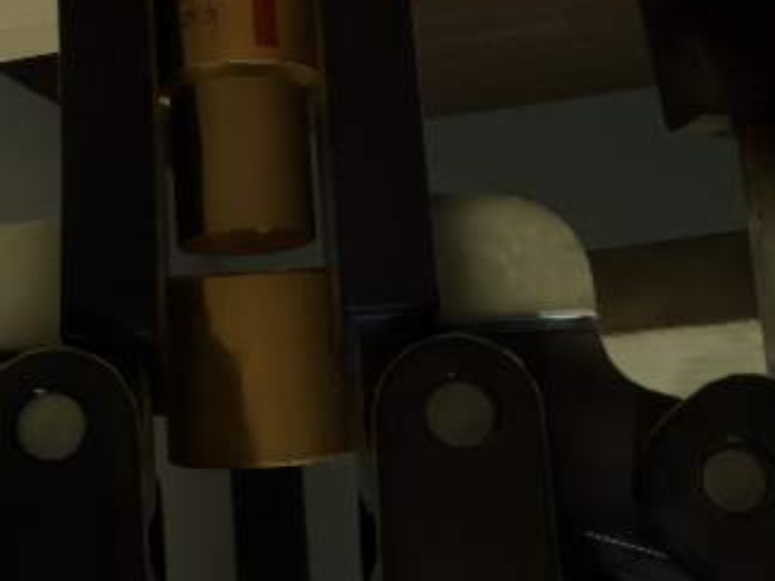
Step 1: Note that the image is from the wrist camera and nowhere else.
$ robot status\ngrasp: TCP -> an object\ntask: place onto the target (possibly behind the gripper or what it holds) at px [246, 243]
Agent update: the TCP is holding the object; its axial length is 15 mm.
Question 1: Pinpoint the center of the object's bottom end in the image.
(250, 272)
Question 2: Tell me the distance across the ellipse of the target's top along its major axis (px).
139 px
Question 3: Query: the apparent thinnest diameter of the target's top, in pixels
27 px
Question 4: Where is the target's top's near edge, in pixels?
(245, 228)
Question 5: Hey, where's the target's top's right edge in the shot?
(316, 238)
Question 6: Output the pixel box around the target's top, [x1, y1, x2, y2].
[177, 228, 316, 256]
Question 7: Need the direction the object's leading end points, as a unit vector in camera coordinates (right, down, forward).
[-0.06, -1.00, 0.06]
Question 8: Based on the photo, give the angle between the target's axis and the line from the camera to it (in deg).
79 degrees
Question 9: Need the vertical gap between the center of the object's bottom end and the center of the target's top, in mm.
2.5 mm
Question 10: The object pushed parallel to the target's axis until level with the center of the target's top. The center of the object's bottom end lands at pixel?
(248, 242)
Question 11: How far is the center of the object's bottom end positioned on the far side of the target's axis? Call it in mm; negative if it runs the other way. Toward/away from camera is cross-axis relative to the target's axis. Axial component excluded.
-0.2
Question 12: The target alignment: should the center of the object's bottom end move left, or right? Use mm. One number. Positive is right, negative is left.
-0.1
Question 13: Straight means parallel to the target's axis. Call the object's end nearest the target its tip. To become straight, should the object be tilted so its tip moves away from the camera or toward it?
It should be tilted so its tip moves away from the camera.
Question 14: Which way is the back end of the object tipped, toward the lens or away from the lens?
Away from the lens
